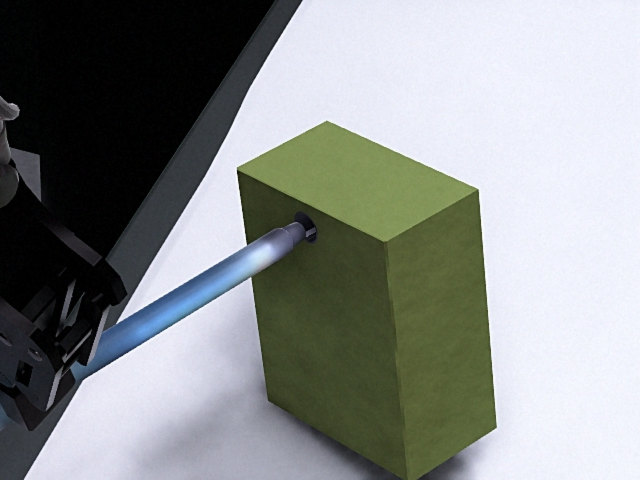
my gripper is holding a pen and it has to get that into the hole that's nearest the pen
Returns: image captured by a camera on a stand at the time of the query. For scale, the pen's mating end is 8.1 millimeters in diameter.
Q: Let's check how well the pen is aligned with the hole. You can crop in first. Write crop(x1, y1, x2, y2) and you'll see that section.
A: crop(190, 170, 340, 320)
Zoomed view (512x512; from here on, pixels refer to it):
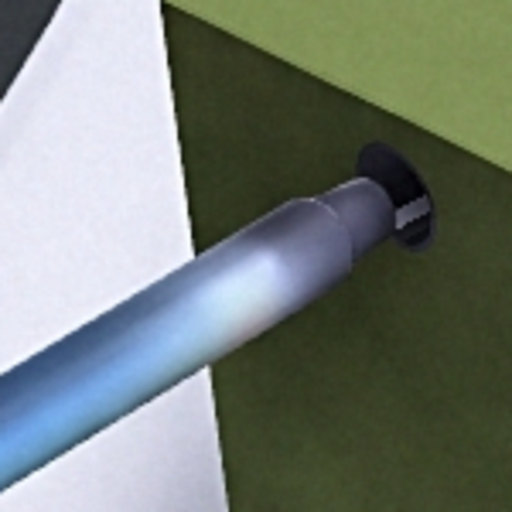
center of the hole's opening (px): [396, 197]
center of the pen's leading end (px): [371, 208]
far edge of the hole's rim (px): [371, 210]
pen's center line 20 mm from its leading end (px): [206, 308]
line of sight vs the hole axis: 58 degrees
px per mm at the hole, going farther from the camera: 6.4
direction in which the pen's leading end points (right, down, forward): [0.66, -0.41, 0.63]
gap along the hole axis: 2.3 mm
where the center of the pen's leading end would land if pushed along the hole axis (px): [392, 197]
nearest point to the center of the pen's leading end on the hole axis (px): [375, 208]
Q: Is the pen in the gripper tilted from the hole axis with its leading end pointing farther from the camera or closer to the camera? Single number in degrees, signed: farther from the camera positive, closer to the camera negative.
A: 7
